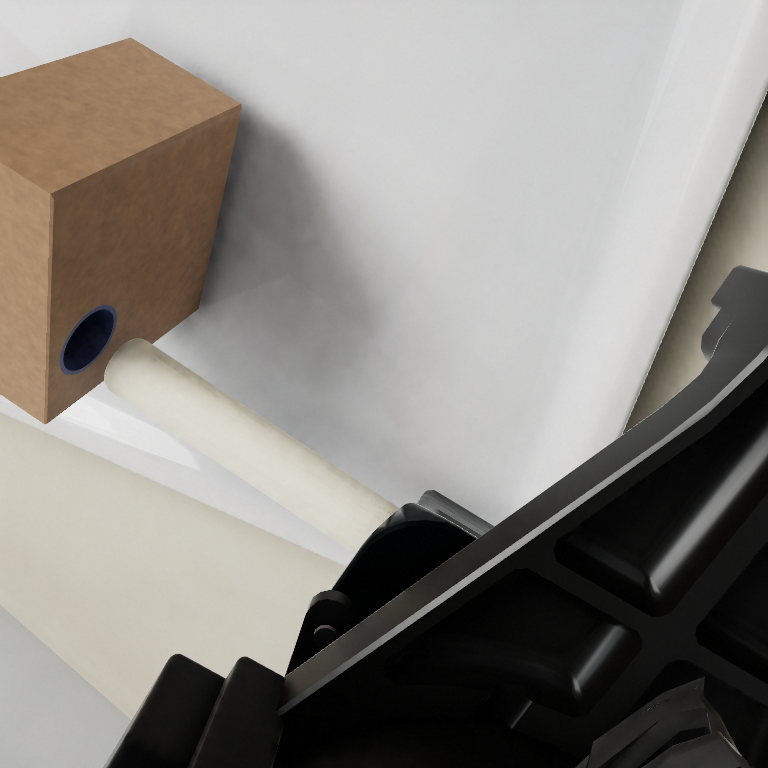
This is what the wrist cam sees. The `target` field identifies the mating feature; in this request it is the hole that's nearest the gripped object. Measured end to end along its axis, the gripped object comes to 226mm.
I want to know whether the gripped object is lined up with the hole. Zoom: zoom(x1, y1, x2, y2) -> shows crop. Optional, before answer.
zoom(30, 220, 320, 510)
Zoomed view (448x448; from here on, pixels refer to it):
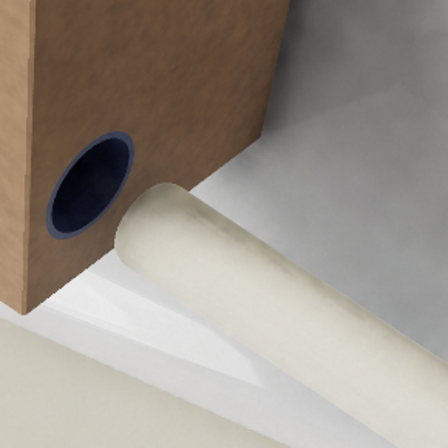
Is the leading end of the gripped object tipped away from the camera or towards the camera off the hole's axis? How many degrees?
Towards, 4.5 deg
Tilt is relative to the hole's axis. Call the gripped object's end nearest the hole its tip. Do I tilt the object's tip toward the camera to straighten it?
No.
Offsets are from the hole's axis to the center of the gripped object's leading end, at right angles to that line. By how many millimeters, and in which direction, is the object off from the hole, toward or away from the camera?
5.2 mm away from the camera
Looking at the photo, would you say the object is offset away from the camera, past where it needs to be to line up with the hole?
Yes
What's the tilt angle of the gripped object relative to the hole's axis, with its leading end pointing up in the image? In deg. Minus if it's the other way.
0.1
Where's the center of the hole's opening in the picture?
(91, 185)
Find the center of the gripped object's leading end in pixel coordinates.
(137, 215)
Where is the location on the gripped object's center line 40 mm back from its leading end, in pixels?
(362, 364)
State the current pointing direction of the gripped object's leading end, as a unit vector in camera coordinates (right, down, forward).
[-0.84, -0.55, 0.04]
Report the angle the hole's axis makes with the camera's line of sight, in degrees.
64.1 deg
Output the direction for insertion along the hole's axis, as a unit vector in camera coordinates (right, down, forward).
[-0.84, -0.53, 0.11]
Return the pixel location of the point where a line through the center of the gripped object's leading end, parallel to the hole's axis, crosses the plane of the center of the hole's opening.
(105, 194)
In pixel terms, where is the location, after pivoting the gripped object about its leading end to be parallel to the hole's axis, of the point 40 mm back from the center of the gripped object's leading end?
(359, 362)
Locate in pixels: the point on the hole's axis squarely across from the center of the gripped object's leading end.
(124, 207)
